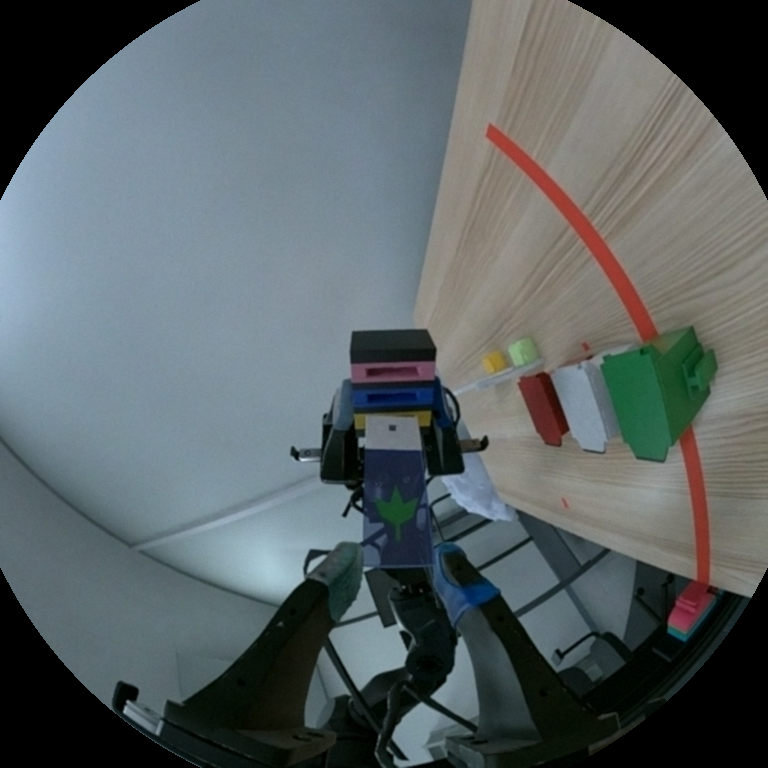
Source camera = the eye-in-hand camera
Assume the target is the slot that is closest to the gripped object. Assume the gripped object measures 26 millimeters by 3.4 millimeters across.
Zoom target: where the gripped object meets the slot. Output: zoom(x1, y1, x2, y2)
zoom(230, 330, 530, 630)
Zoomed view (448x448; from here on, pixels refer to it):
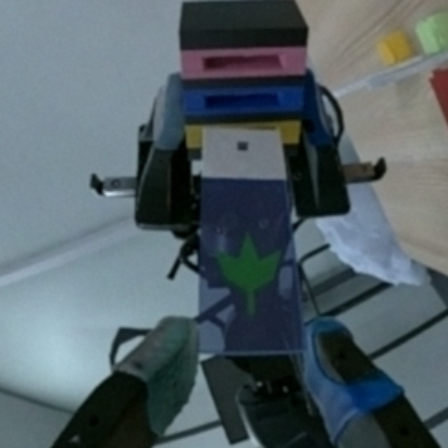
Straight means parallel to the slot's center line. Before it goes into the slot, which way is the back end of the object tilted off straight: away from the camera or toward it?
The back end is tilted 5.1° away from the camera.
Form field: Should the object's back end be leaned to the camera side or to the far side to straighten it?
The back end should be leaned 5.1° to the camera side.
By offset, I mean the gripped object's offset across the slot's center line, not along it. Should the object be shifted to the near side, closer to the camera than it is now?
Yes
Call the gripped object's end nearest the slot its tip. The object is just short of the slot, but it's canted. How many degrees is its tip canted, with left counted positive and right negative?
-2.3°
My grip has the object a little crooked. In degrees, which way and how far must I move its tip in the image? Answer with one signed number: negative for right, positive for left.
2.3°
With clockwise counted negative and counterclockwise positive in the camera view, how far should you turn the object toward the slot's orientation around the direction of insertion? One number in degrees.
+4.4°
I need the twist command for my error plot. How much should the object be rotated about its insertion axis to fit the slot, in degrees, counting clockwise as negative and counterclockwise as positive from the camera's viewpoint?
4.4°
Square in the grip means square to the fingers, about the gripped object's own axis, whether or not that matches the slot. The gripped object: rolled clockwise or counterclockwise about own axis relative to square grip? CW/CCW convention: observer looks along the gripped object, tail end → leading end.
clockwise
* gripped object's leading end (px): x=241, y=131
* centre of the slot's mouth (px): x=244, y=100
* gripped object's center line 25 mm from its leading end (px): x=244, y=189
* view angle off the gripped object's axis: 44.3°
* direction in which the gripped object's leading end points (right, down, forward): [-0.02, -0.61, 0.79]
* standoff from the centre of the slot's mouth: 14.5 mm
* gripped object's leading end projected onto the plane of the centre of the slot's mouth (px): x=239, y=107
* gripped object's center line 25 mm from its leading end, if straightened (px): x=247, y=184
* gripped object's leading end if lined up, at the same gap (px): x=247, y=125
